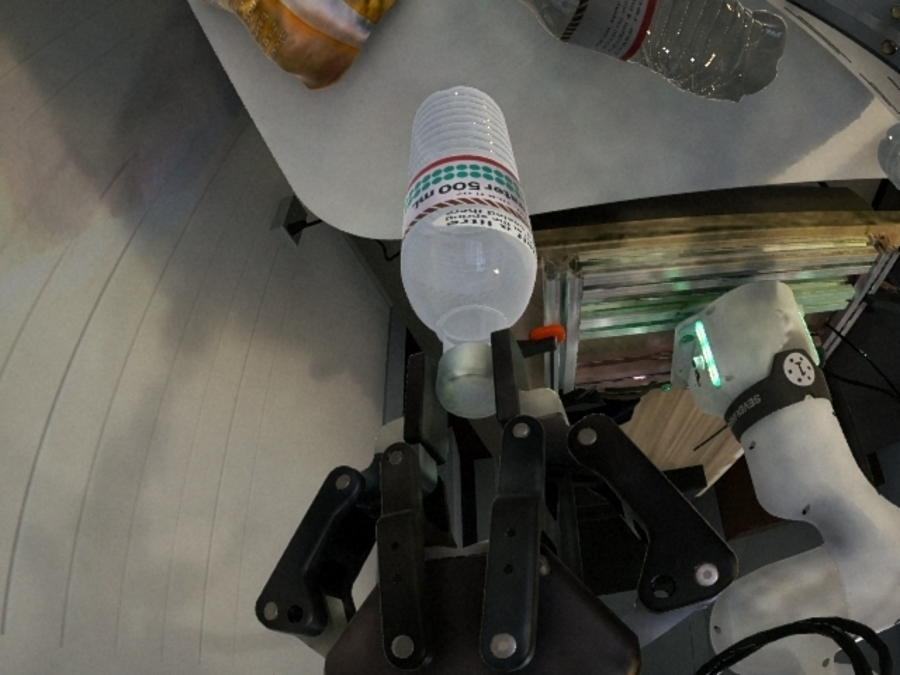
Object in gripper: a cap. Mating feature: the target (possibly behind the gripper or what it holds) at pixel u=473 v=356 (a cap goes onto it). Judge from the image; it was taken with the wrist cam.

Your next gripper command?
Swing the cap's tail end 4° right and 13° to the far side, pivoting on its leading end. Shift the cap 5.7 mm to the far side. Then guide it straight on.
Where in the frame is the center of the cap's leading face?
(474, 369)
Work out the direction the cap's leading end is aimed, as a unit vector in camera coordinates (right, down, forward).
[0.06, -0.67, 0.74]
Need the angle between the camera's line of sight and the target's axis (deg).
57
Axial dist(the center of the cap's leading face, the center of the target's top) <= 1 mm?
No
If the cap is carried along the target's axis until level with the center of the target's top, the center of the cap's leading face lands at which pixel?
(473, 348)
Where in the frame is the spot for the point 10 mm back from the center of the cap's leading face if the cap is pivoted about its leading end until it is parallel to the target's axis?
(475, 392)
